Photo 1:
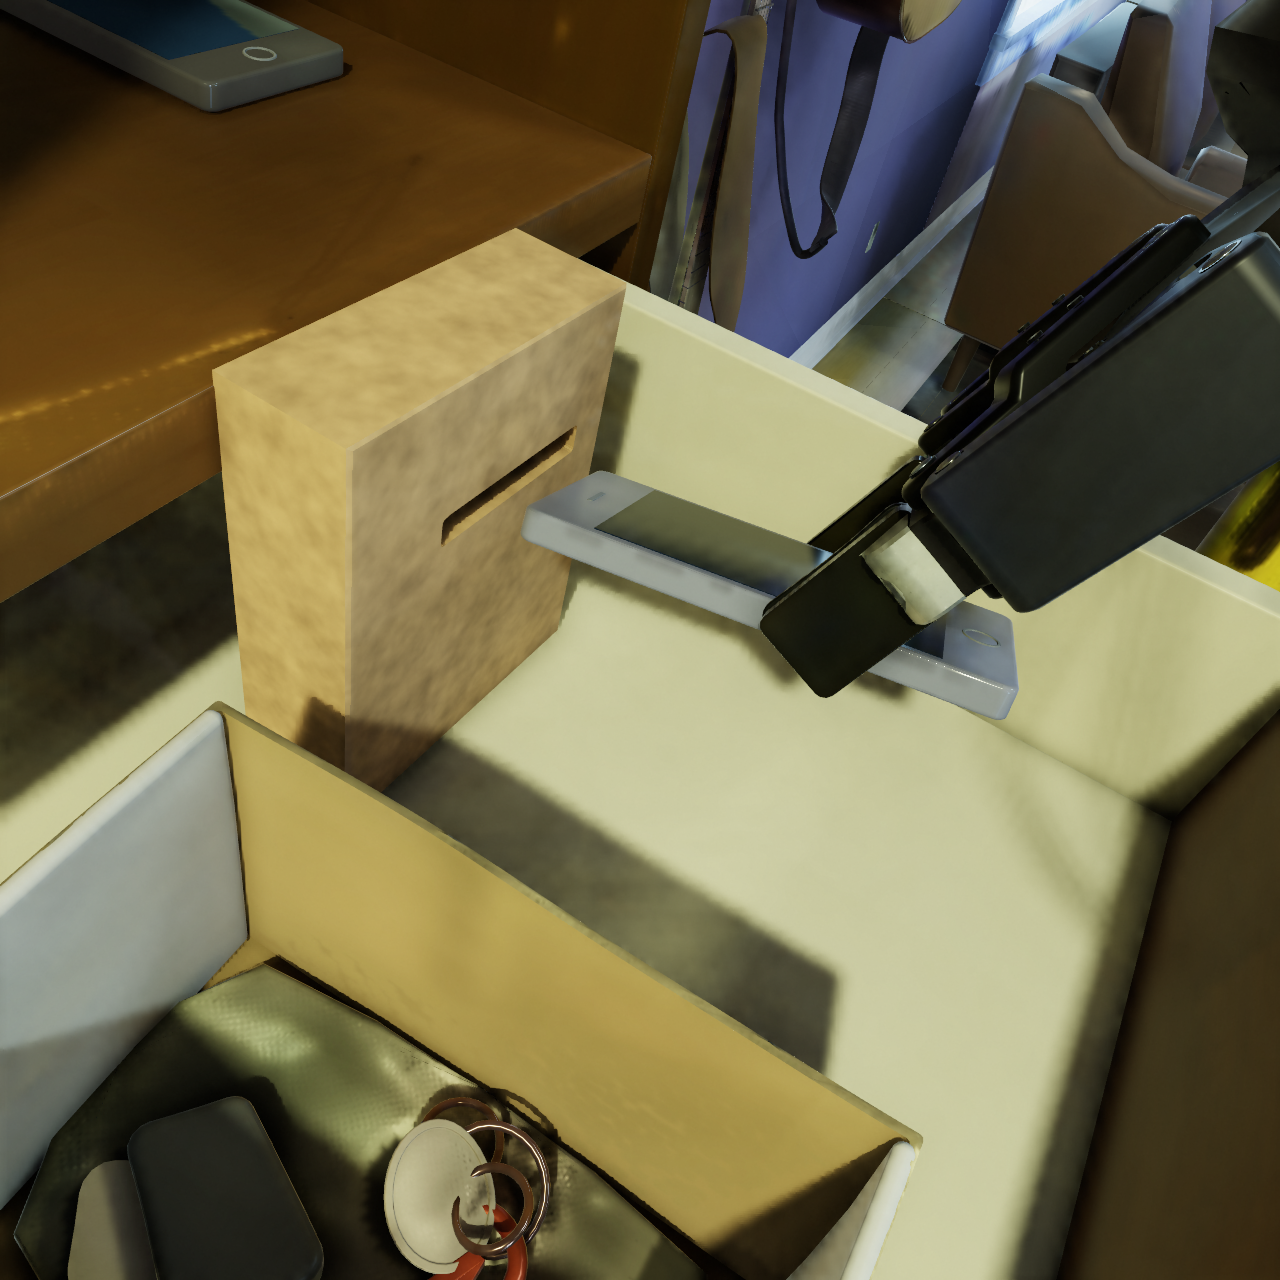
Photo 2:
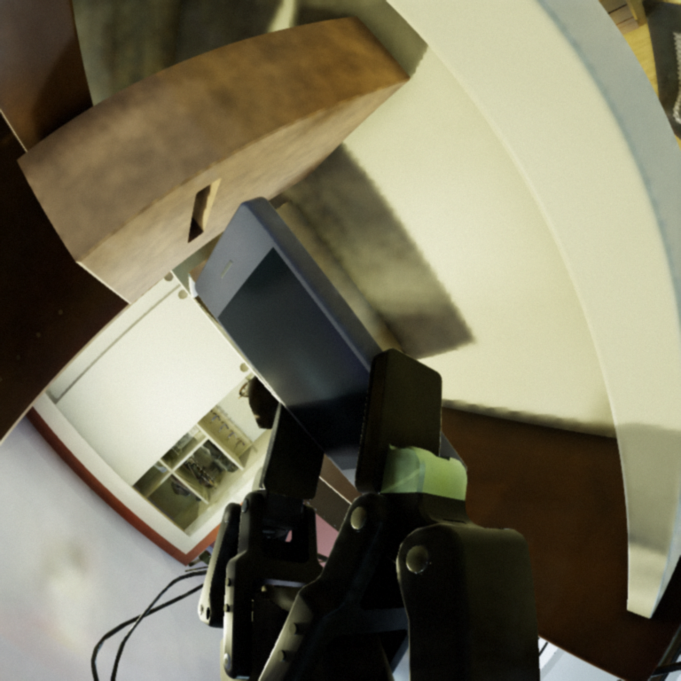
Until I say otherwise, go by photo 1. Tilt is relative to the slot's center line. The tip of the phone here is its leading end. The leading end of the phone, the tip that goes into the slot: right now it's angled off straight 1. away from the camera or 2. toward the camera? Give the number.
2
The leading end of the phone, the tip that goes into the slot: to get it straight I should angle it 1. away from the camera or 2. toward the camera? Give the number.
1
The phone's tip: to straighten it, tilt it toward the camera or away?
Away, by 5°.
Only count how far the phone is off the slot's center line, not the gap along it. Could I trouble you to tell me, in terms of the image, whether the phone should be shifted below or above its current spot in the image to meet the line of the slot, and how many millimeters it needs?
Below, 2.2 mm
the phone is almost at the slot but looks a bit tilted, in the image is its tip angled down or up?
its tip is angled down.
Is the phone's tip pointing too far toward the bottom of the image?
Yes
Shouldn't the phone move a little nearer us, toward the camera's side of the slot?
Yes
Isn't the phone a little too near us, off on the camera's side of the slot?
No
